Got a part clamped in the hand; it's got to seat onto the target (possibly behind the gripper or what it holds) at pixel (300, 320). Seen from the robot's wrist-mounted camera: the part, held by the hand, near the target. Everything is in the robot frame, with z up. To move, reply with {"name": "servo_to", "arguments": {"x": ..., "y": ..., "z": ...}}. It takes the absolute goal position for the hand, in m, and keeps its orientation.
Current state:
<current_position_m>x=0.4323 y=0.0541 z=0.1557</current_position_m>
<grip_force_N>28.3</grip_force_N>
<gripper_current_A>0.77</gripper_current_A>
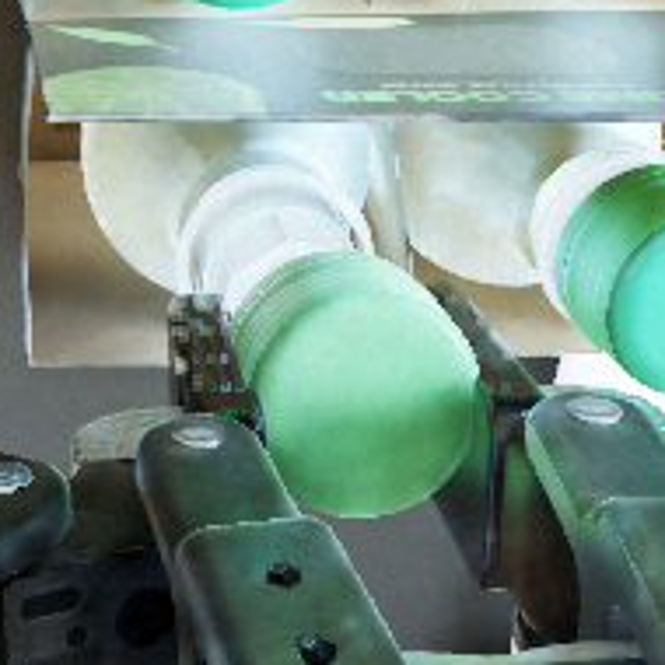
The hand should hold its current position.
{"name": "servo_to", "arguments": {"x": 0.4323, "y": 0.0541, "z": 0.1557}}
